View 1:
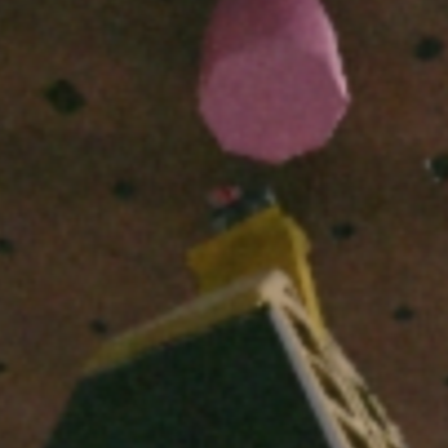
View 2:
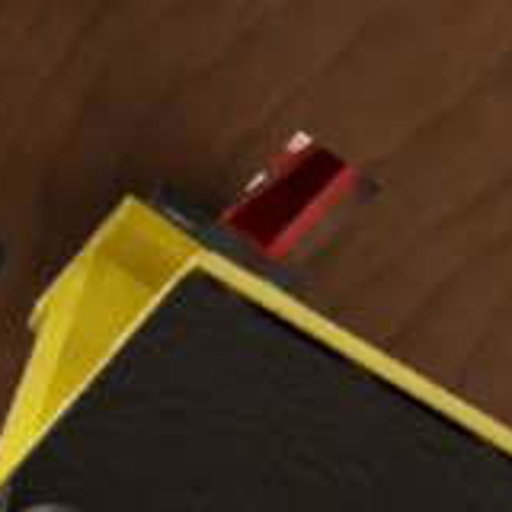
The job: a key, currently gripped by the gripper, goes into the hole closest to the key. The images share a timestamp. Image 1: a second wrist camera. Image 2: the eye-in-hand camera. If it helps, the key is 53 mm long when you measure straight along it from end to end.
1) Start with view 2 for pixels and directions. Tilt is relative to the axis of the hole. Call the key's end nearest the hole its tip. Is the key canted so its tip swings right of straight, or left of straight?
Right
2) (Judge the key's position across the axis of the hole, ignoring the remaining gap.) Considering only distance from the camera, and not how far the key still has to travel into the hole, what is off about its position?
It is too far from the camera
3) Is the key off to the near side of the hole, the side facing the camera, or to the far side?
far
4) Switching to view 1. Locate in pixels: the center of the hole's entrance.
(236, 210)
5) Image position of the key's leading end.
(241, 202)
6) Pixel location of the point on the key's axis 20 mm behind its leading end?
(250, 261)
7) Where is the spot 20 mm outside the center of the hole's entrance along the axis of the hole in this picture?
(233, 272)
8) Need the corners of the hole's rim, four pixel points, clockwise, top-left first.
(202, 194), (232, 181), (270, 226), (240, 238)
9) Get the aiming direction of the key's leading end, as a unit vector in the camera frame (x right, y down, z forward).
[-0.14, -0.58, 0.80]
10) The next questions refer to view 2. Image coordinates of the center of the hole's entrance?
(277, 224)
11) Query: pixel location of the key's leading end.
(219, 244)
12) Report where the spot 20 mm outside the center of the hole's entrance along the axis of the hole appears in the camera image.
(271, 364)
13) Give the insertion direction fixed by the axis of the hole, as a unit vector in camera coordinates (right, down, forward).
[0.08, -0.66, 0.75]
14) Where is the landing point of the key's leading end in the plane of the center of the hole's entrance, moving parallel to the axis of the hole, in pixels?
(220, 229)
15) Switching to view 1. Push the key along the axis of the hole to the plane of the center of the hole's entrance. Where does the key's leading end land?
(241, 196)
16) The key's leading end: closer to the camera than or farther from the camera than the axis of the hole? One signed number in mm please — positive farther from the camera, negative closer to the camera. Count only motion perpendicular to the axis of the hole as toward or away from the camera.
-5.1
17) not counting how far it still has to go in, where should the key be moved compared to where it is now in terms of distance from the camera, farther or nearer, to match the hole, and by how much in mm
farther, 5.1 mm
